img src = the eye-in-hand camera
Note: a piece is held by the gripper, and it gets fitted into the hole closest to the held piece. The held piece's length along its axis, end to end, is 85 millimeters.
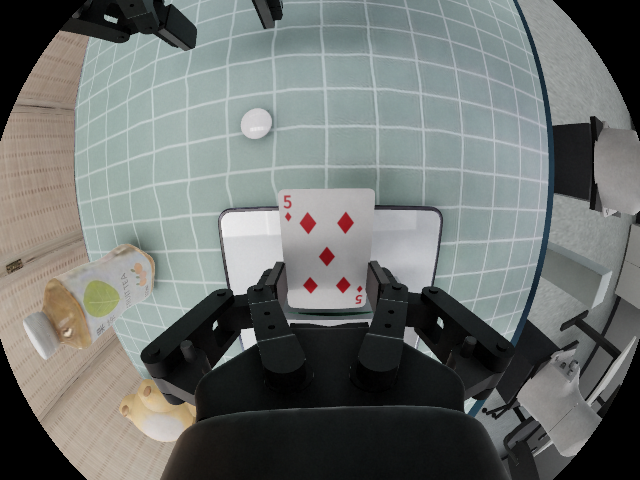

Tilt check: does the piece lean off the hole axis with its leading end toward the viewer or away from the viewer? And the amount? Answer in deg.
8° away

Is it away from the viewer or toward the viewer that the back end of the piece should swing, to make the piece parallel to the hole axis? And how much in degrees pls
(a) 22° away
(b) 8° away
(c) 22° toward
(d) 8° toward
b

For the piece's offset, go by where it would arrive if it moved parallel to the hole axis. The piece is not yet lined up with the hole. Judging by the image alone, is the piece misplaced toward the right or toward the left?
Toward the left

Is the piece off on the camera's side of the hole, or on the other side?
the camera's side

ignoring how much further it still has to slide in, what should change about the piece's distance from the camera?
make it farther

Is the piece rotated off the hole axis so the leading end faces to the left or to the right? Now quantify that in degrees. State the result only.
0°
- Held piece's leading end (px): (326, 308)
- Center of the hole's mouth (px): (335, 314)
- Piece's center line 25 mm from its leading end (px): (327, 279)
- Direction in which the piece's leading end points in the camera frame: [0.01, 0.91, 0.40]
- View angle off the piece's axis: 49°

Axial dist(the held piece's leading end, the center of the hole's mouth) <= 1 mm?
No
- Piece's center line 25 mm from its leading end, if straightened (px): (326, 277)
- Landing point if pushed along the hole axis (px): (326, 315)
